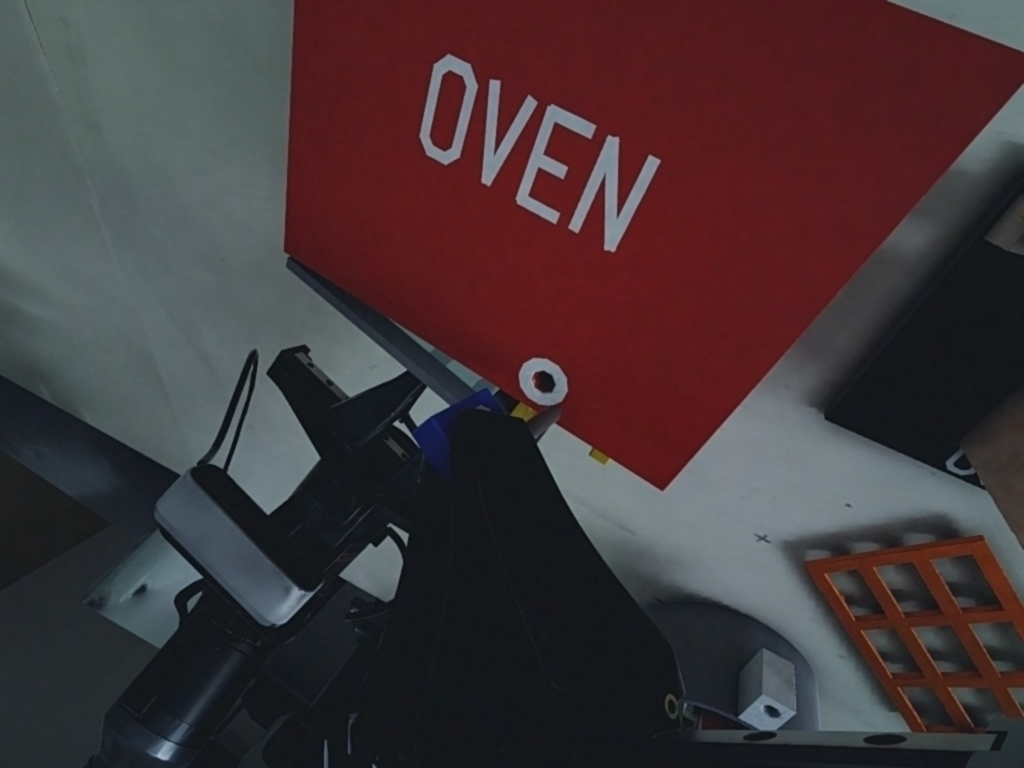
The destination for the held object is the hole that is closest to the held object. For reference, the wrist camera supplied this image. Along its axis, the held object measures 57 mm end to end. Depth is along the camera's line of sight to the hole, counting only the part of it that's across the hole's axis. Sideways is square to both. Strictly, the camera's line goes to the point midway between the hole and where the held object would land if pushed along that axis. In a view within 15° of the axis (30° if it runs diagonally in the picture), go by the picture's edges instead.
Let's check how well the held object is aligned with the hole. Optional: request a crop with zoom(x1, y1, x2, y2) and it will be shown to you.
zoom(520, 350, 640, 470)
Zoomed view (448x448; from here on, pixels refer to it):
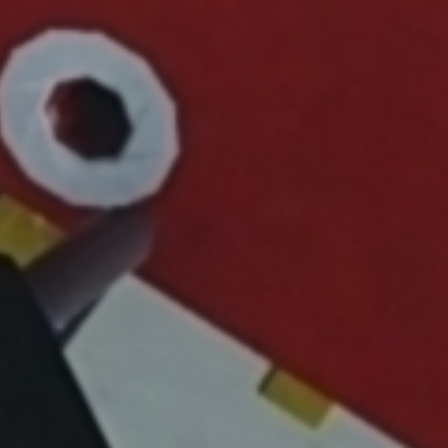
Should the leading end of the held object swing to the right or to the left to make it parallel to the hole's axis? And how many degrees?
9° left
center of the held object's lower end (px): [147, 217]
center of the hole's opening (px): [84, 120]
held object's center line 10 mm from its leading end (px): [96, 255]
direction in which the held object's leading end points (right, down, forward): [0.54, -0.30, 0.79]
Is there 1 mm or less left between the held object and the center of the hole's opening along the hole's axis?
no
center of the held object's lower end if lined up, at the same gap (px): [33, 177]
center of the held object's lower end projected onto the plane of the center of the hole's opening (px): [194, 156]
